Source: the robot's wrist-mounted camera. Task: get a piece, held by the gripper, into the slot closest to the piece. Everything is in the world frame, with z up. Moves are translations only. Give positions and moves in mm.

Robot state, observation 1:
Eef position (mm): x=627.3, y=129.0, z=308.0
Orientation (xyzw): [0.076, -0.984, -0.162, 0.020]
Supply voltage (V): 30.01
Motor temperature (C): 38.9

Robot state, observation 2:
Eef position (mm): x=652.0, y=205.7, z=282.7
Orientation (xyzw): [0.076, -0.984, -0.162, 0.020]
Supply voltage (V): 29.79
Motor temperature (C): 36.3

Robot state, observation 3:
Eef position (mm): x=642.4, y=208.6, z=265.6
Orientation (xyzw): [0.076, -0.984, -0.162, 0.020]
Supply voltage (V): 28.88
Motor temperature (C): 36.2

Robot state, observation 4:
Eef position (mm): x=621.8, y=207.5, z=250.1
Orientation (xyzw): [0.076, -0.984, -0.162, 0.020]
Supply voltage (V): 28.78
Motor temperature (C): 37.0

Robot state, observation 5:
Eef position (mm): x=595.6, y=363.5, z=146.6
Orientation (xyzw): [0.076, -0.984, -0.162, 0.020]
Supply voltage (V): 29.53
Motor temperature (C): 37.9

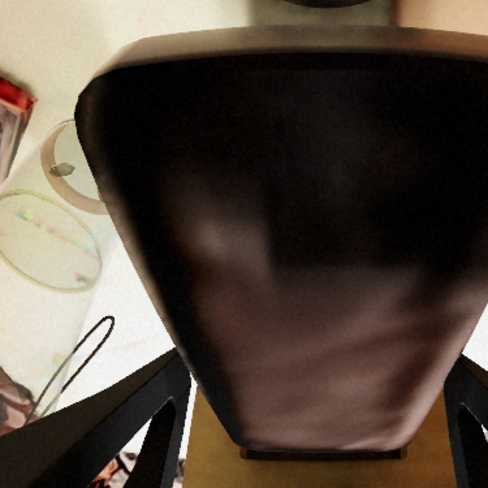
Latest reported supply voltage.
29.53 V
